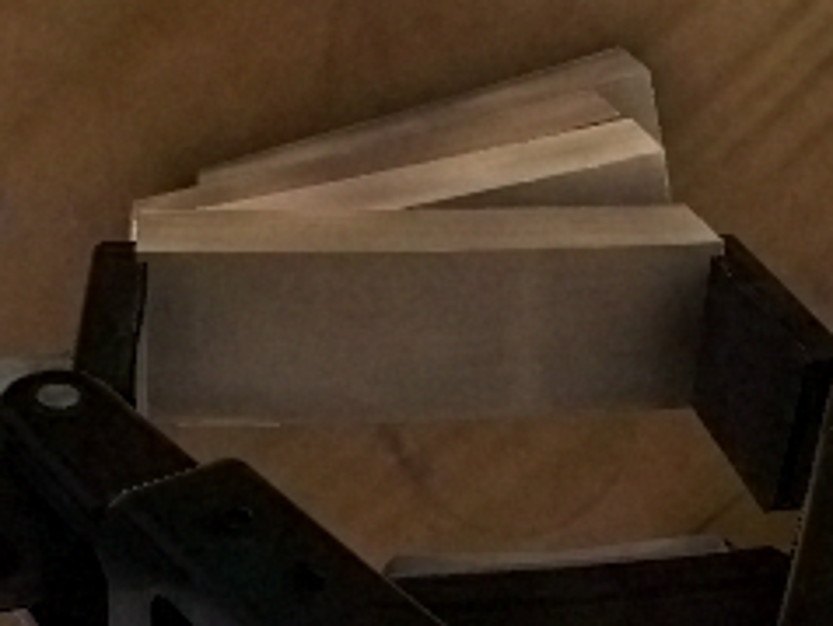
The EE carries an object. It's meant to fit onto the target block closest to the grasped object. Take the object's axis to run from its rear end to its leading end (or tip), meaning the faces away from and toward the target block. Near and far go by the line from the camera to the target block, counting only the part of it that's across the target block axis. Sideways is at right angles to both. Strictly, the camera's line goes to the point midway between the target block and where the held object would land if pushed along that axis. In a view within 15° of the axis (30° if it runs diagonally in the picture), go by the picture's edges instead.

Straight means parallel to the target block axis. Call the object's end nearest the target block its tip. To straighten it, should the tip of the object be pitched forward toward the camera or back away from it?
The tip should be pitched forward toward the camera.
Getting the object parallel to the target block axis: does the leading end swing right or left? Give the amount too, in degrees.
1° right
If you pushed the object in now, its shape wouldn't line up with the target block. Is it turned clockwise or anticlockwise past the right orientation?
It's turned clockwise past it.
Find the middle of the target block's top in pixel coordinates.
(414, 287)
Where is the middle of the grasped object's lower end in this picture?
(417, 292)
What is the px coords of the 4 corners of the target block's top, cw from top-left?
(123, 259), (666, 146), (678, 305), (164, 415)
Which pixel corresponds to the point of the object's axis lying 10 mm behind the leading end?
(430, 323)
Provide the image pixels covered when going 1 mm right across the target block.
7.3
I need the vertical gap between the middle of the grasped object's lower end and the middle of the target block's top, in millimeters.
1.9
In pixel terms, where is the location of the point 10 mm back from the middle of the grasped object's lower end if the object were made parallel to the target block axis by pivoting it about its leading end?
(430, 325)
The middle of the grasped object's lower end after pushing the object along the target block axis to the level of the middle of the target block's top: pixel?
(415, 286)
